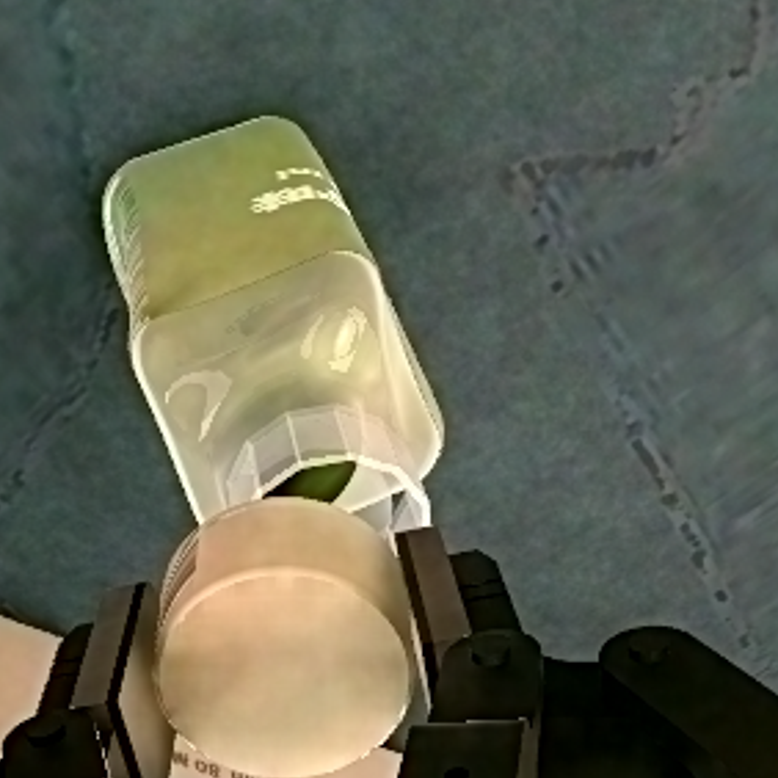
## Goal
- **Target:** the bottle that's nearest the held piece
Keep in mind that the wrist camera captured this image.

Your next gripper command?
Tilt the held piece's rear end 6° to the right and 7° away from the viewer, pivoting on its leading end. Move the held piece 10.0 mm to the right. Then guide it straight on.
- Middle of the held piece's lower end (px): [285, 607]
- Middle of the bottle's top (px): [334, 540]
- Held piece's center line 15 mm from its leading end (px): [284, 662]
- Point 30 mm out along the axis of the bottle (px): [364, 657]
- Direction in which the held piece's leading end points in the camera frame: [0.04, -0.49, 0.87]
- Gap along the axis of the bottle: 13.6 mm
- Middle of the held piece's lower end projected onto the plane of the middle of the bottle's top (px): [275, 556]
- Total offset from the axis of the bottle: 10.0 mm
